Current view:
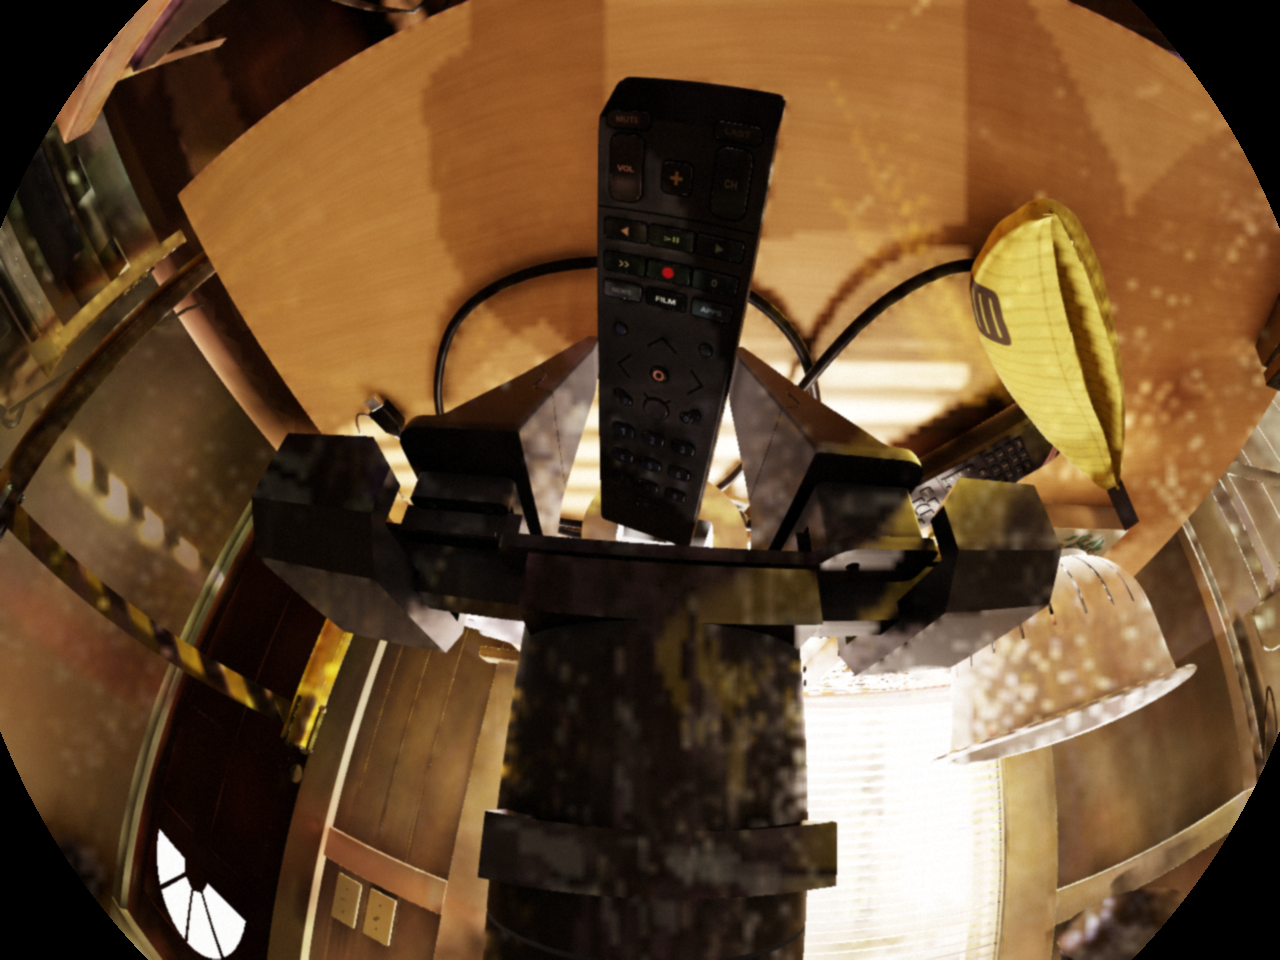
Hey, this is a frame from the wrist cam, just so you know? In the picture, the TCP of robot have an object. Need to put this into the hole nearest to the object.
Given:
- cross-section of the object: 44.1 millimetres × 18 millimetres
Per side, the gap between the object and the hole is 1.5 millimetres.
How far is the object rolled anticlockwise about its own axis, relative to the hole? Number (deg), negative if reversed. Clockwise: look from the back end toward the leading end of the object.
-12

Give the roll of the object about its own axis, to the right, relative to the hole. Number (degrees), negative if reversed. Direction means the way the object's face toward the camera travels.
-12

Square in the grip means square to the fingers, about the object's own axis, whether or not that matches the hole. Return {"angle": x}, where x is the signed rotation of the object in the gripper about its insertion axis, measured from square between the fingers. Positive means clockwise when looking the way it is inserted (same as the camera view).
{"angle": 18}

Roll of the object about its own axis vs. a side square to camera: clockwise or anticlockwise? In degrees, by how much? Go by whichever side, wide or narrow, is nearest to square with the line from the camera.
clockwise, 15°

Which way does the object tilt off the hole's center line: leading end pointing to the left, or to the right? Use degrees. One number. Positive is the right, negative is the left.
1

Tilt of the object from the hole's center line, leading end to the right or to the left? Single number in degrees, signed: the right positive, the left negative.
1

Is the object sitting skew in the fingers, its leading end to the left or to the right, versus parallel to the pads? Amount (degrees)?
left, 1°

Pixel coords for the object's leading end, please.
(650, 520)

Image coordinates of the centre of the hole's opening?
(666, 531)

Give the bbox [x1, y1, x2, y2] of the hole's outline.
[615, 507, 714, 557]

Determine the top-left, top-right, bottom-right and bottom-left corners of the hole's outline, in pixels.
(622, 507), (714, 521), (711, 557), (615, 541)

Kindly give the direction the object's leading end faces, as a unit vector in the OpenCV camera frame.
[-0.05, 0.64, 0.77]

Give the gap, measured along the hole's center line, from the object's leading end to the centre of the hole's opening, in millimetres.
8.8 mm

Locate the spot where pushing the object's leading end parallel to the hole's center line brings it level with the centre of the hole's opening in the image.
(648, 530)
